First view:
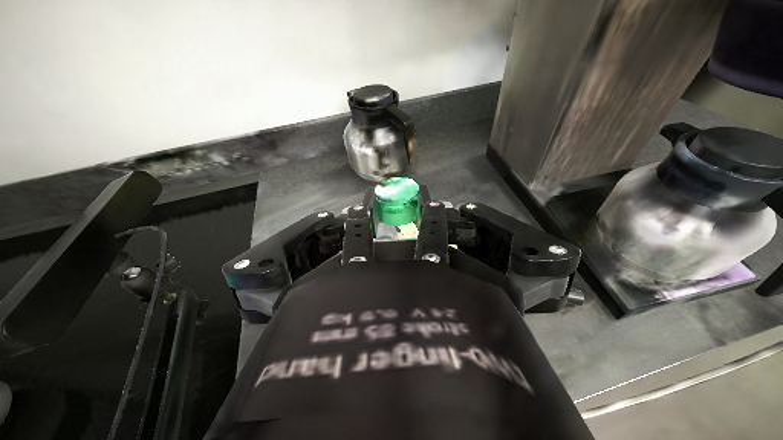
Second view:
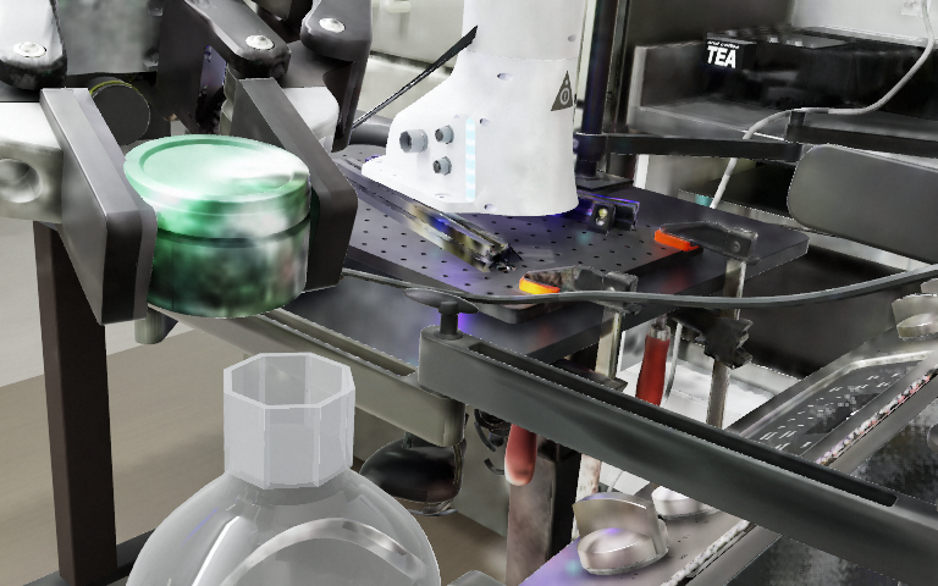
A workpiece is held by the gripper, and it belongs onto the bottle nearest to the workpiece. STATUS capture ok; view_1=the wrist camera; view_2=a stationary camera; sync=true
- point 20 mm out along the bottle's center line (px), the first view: (378,216)
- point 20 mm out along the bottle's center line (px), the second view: (289,277)
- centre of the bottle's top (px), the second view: (288,378)
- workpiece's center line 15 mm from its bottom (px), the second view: (218,193)
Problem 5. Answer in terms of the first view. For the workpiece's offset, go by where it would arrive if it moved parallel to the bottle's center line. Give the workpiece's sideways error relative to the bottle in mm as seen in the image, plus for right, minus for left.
+14 mm
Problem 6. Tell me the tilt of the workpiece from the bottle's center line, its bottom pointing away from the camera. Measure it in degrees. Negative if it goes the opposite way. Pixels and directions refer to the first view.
-7
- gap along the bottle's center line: 23 mm
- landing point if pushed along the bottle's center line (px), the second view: (217,395)
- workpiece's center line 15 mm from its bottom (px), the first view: (396,194)
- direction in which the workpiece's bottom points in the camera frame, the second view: [-0.14, 0.88, 0.45]
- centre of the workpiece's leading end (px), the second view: (215,275)
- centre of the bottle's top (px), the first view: (381,234)
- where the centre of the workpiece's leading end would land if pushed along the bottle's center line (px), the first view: (400,232)
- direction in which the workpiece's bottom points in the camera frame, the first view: [0.08, 0.76, 0.64]
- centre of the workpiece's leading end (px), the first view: (398,212)
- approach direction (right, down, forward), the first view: [0.08, 0.67, 0.73]
